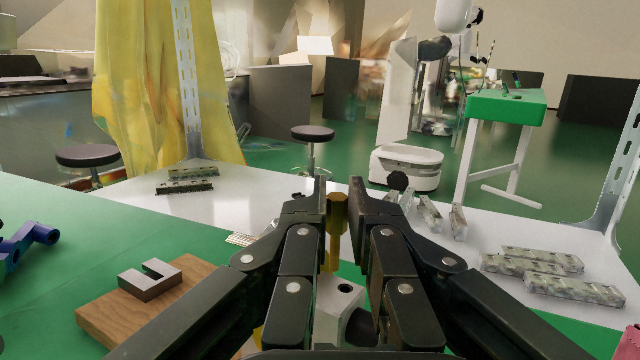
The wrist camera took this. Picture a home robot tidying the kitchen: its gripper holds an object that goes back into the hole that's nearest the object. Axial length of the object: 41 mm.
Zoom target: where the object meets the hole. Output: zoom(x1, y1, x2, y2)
zoom(270, 210, 370, 310)
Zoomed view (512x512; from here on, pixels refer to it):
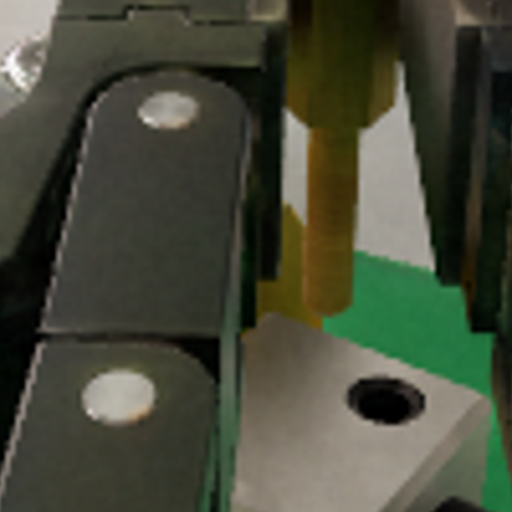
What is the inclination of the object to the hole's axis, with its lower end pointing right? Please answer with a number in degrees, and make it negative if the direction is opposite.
1
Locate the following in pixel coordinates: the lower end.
(327,306)
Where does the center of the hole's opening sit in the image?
(385,399)
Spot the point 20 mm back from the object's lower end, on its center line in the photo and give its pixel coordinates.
(334,130)
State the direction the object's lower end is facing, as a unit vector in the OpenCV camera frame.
[-0.02, 0.92, 0.38]
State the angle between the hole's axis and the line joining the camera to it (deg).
54
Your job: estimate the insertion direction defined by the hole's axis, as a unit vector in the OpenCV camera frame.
[-0.05, 0.94, 0.33]
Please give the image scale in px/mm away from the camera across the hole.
6.1
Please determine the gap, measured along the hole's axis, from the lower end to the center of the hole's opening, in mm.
10.3
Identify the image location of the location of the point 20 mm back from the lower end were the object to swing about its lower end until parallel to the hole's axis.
(339,124)
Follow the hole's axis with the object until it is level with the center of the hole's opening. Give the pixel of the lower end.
(321,394)
